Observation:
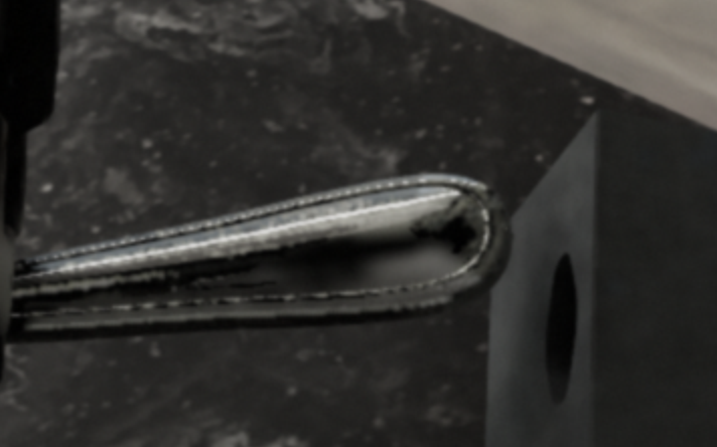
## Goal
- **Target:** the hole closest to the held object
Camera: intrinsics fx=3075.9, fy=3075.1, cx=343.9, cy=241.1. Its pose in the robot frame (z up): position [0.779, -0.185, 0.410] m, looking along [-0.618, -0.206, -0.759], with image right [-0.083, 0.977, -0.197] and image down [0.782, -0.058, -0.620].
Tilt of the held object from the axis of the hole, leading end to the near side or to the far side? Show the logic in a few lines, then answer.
If it were straight, the held object would be seen about 73° from end-on
It's seen about 99° from end-on
Its tail end leans 99 - 73 = 26° to the far side, so its leading end points to the near side
=> Near side

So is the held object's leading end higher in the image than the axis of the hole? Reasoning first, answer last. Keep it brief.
Leading end at (511, 232), hole at (561, 329)
Gap along the axis ≈ 6.4 mm
Pushed straight in, it lands at (553, 240)
Its miss has a component of 85.7 px toward the top of the picture
Scale that way ≈ 7.17 px/mm
Offset = 85.7 / 7.17 = 12.0 mm
=> Yes

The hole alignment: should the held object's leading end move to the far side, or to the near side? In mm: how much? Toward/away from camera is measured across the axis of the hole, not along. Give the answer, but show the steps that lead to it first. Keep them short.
Leading end at (511, 232), hole at (561, 329)
Gap along the axis ≈ 6.4 mm
Pushed straight in, it lands at (553, 240)
Its miss has a component of 24.5 px to the far side
Scale that way ≈ 2.22 px/mm
Offset = 24.5 / 2.22 = 11.0 mm
=> Near side, 11.0 mm

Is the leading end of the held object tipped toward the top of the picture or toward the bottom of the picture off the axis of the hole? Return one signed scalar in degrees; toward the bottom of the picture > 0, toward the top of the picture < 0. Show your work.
Leading end at (511, 232)
50 mm back along its center line: (171, 281)
If it were straight, that would be at (168, 163)
The difference has a component of 115.9 px toward the bottom of the picture
At about 7.12 px/mm, that's 115.9 / 7.12 = 16.3 mm
Its tail end leans asin(16.3 / 50) = 19° that way, so its leading end points toward the top of the picture
=> -19

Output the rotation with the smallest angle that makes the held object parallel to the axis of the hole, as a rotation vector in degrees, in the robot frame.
[-32, -2, 2]

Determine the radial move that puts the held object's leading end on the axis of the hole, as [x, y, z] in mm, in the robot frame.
[16.2, 1.8, 0.5]

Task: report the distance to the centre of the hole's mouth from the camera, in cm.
42.5 cm

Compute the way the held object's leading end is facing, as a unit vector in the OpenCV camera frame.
[0.97, -0.14, -0.21]
